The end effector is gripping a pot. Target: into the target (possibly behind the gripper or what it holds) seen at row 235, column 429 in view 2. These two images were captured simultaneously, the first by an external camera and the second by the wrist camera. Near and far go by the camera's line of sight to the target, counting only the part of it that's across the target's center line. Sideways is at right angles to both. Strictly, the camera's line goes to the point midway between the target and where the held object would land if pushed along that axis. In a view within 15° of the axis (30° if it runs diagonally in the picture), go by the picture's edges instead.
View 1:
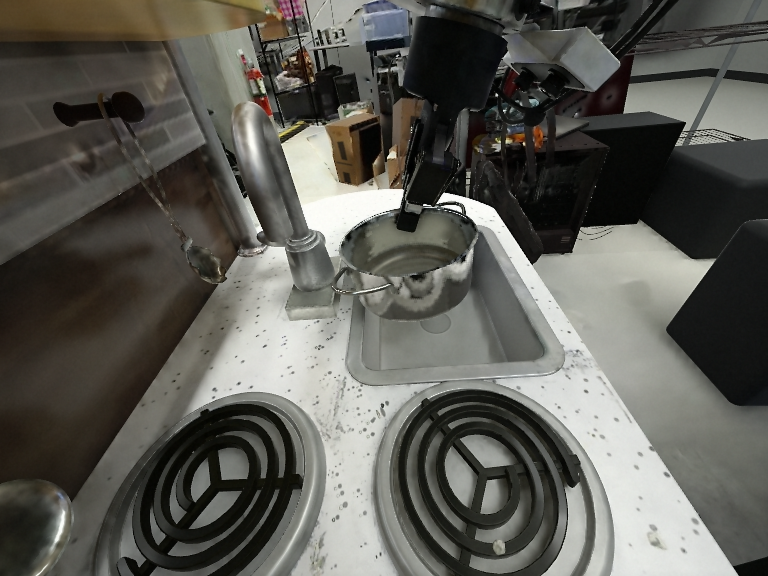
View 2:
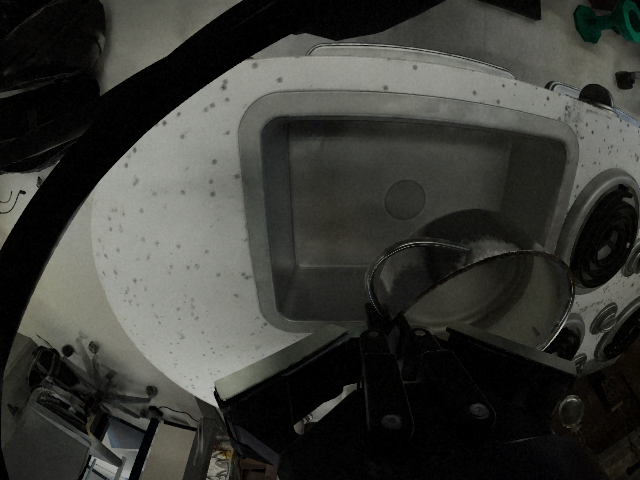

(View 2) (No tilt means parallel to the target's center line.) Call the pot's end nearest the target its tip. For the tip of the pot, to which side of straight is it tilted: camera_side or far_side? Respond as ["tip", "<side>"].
["tip", "camera_side"]

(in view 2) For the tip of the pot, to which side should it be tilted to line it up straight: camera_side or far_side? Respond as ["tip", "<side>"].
["tip", "far_side"]

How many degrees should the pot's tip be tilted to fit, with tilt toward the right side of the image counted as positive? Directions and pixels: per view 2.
-4°

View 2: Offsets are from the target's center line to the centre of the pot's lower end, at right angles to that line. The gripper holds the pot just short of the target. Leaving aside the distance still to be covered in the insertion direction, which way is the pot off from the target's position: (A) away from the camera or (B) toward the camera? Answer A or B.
A

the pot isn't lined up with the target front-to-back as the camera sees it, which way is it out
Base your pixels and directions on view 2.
back, away from the camera
